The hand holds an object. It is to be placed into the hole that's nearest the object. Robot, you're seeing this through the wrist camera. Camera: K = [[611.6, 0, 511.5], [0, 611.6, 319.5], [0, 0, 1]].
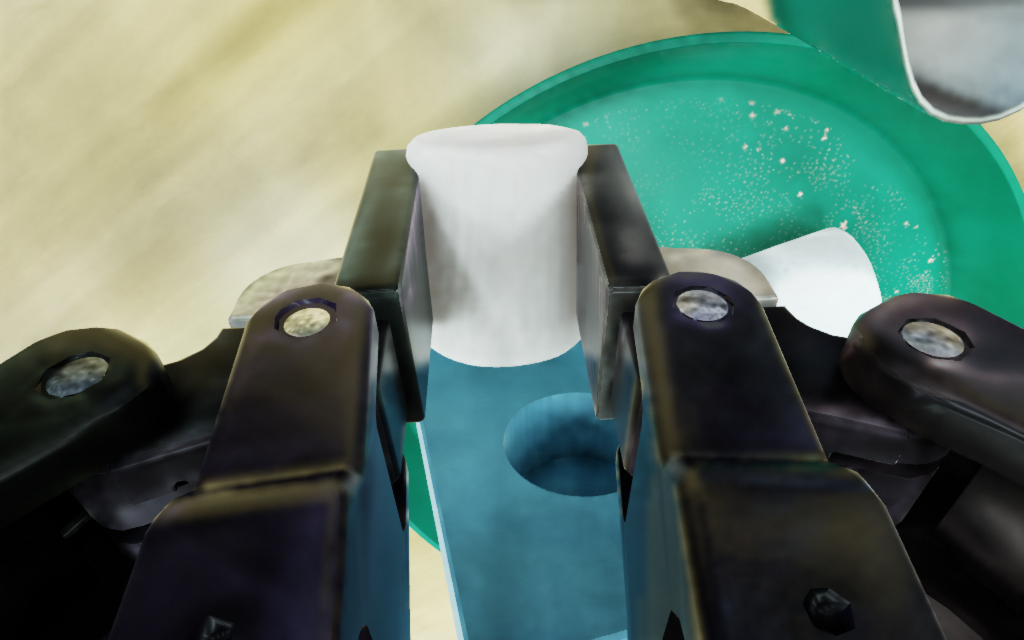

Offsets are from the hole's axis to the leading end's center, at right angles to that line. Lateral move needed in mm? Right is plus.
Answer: 13.6 mm
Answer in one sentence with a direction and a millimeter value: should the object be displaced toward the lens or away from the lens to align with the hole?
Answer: It should be displaced 8.5 mm away from the lens.
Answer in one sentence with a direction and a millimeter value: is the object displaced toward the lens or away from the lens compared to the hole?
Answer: It is displaced 8.5 mm toward the lens.
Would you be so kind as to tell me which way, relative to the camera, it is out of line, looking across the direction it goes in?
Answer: Toward the camera
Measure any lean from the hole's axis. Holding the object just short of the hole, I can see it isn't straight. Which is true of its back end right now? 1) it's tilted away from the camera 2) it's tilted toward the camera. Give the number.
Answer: 1
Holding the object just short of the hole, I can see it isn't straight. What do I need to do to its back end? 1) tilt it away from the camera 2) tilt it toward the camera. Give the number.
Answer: 2
